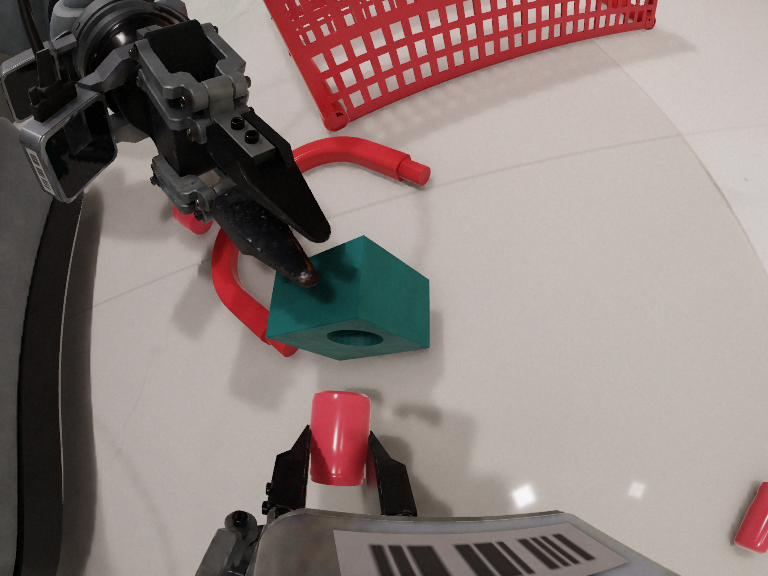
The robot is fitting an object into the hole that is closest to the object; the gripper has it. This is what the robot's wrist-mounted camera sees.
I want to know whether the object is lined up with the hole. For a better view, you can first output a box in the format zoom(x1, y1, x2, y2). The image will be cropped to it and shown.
zoom(240, 260, 470, 490)
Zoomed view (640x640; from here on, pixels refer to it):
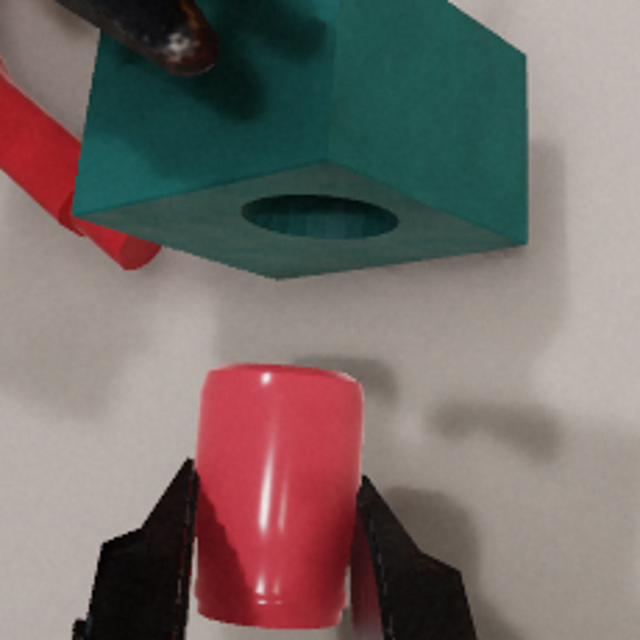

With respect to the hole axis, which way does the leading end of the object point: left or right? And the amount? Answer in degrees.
0°

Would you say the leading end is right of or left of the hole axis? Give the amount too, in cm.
Left, 0.4 cm

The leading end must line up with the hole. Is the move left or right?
Right

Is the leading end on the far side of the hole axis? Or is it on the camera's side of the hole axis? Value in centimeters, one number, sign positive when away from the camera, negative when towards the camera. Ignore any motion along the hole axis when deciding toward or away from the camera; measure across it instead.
-0.5

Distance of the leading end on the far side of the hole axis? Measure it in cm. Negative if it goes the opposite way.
-0.5

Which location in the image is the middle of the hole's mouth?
[319, 218]

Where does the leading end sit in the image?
[284, 370]

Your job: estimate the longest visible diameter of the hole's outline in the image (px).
160 px

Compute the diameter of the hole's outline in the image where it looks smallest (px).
43 px

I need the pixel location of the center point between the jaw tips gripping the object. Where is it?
[274, 476]

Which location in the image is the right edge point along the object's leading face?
[361, 375]

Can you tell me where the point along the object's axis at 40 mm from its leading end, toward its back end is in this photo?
[269, 605]

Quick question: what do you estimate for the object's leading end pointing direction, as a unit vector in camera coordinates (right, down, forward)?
[0.05, -0.93, 0.36]

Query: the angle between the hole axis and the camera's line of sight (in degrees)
74°

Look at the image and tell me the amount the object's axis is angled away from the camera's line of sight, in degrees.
86°

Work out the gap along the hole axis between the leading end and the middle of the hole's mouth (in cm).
2.9 cm

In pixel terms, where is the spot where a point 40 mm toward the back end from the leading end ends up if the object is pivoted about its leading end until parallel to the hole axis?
[270, 606]

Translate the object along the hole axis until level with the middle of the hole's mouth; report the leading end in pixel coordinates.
[296, 208]

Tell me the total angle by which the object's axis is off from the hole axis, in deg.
3°
